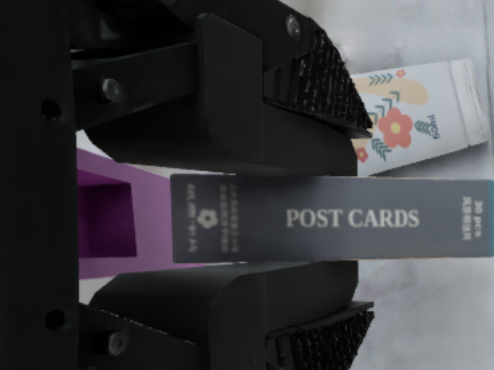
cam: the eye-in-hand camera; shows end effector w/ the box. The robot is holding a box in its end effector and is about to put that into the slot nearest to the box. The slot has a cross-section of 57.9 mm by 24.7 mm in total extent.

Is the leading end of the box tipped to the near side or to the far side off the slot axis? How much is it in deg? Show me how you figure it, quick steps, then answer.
If it were straight, the box would be seen about 74° from end-on
It's seen about 82° from end-on
Its tail end leans 82 - 74 = 8° to the far side, so its leading end points to the near side
=> 8 deg to the near side
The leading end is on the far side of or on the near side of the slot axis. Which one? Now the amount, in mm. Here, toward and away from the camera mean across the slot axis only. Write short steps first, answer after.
Leading end at (188, 219), slot at (93, 214)
Gap along the axis ≈ 24.9 mm
Pushed straight in, it lands at (95, 225)
Its miss has a component of 0.8 px to the far side
Scale that way ≈ 1.6 px/mm
Offset = 0.8 / 1.6 = 0.5 mm
=> 0.5 mm to the far side
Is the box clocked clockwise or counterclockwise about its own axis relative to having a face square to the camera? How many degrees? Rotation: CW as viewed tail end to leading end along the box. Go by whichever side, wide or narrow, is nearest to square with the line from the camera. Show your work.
Across its leading end, its midline runs from (187, 179) to (189, 258)
Square to the camera, that would run from (187, 179) to (189, 258)
So it's rolled about 0°
=> 0 deg
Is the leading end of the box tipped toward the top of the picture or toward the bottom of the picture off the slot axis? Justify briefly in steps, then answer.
Leading end at (188, 219)
50 mm back along its center line: (362, 218)
If it were straight, that would be at (362, 206)
The difference has a component of 12.4 px toward the bottom of the picture
At about 3.17 px/mm, that's 12.4 / 3.17 = 3.9 mm
Its tail end leans asin(3.9 / 50) = 4° that way, so its leading end points toward the top of the picture
=> up
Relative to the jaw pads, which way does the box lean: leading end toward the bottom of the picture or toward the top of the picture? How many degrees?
0 deg
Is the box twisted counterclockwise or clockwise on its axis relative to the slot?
counterclockwise
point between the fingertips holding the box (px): (345, 219)
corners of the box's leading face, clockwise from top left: (169, 172), (201, 185), (202, 253), (171, 264)
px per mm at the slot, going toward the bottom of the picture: 3.5
